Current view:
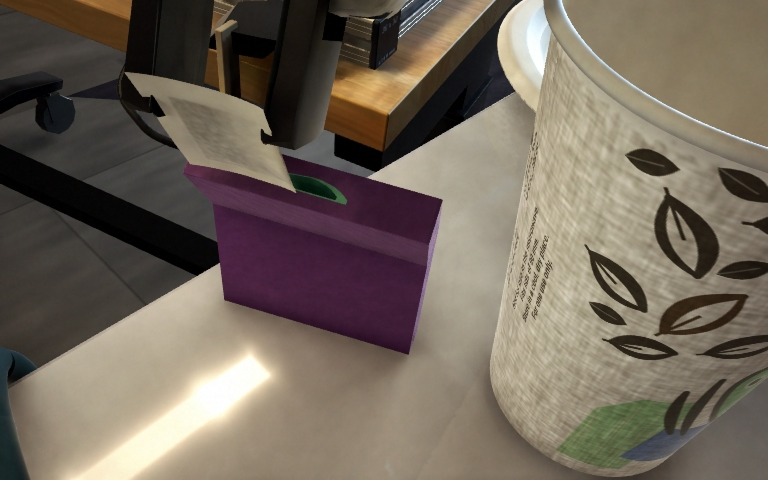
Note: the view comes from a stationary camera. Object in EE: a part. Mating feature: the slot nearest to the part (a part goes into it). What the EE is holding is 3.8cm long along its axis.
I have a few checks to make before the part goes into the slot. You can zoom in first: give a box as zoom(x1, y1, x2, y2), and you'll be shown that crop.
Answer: zoom(150, 20, 420, 290)
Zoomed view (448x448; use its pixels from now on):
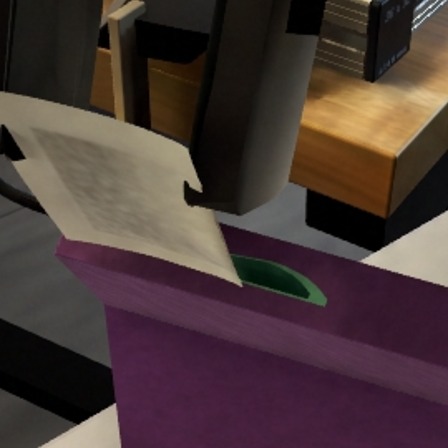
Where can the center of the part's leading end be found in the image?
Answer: x=155, y=260
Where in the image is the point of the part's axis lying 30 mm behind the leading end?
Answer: x=94, y=150
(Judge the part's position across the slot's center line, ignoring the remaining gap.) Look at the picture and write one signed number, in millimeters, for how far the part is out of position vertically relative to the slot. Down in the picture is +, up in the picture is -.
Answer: +0.7 mm
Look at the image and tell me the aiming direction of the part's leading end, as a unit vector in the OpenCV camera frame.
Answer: [0.02, 0.32, 0.95]
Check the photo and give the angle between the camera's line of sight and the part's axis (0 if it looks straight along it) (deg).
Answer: 28°
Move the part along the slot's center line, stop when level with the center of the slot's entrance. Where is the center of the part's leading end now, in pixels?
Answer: x=160, y=266
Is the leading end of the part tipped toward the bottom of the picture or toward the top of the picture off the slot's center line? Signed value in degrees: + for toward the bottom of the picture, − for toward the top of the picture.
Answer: +5
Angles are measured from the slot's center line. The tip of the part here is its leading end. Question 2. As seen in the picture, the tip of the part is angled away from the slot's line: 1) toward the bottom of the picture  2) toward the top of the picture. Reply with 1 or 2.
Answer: 1
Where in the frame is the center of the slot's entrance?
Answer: x=219, y=261
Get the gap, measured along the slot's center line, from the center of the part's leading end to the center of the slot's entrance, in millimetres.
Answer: 2.6 mm
